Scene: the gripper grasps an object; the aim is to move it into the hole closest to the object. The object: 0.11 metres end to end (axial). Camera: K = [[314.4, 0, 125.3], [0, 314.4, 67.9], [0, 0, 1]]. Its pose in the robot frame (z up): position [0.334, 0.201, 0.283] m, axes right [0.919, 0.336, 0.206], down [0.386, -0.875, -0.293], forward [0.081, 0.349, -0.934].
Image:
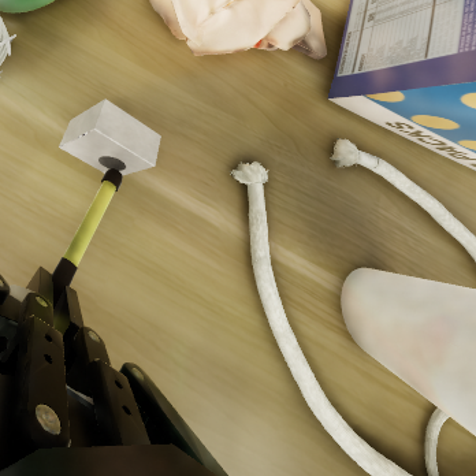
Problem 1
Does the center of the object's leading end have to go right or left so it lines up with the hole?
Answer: Left
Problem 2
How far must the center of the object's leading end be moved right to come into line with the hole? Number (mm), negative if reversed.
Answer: -4
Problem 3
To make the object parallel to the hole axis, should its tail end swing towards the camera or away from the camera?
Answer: Away
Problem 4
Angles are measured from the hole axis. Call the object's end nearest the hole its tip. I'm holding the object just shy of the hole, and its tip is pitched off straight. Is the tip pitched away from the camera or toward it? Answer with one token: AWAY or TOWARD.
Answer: AWAY
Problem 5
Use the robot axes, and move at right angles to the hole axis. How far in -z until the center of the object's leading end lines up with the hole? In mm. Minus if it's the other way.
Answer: -4
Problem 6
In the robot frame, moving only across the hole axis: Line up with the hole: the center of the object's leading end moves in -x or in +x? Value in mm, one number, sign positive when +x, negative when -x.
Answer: -5
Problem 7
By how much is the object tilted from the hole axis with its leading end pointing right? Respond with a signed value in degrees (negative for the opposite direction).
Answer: 15
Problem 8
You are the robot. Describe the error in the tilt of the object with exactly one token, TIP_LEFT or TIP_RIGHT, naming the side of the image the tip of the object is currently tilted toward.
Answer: TIP_RIGHT
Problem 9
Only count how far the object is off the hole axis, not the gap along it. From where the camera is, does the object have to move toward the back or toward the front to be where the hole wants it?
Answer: front
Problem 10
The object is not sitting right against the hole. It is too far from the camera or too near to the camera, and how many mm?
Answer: Too far from the camera, by 5 mm.
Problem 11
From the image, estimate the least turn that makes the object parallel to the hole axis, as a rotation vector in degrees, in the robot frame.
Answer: [1, 5, 15]
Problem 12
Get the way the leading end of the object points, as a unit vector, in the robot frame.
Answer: [0.27, 0.90, -0.34]
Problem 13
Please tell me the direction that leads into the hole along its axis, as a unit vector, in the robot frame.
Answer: [0.00, 0.94, -0.33]
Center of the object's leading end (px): (115, 173)
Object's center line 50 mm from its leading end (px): (67, 251)
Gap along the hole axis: 3 mm
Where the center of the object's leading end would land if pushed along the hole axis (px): (117, 168)
